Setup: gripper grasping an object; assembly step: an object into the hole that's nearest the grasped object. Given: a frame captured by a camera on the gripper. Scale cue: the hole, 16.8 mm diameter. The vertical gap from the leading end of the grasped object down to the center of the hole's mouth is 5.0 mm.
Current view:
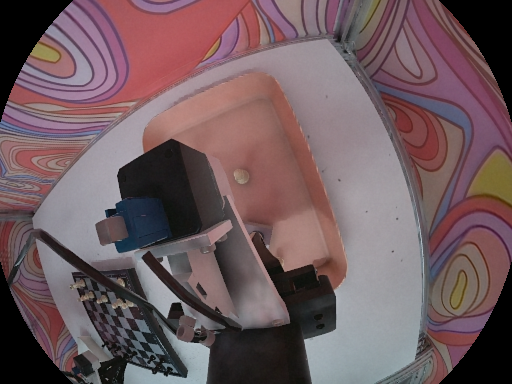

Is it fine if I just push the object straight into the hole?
Yes. It's lined up and straight, so push it straight in.
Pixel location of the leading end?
(255, 238)
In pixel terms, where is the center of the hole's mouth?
(256, 237)
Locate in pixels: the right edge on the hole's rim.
(264, 238)
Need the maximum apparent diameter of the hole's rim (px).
15
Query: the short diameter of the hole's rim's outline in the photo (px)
15
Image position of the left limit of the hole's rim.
(249, 237)
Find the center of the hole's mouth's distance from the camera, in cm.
20.3 cm
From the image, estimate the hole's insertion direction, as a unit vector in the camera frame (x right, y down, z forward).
[0.11, 0.04, 0.99]
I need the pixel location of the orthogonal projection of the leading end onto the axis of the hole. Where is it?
(256, 238)
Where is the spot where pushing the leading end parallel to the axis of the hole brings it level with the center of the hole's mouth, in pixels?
(256, 237)
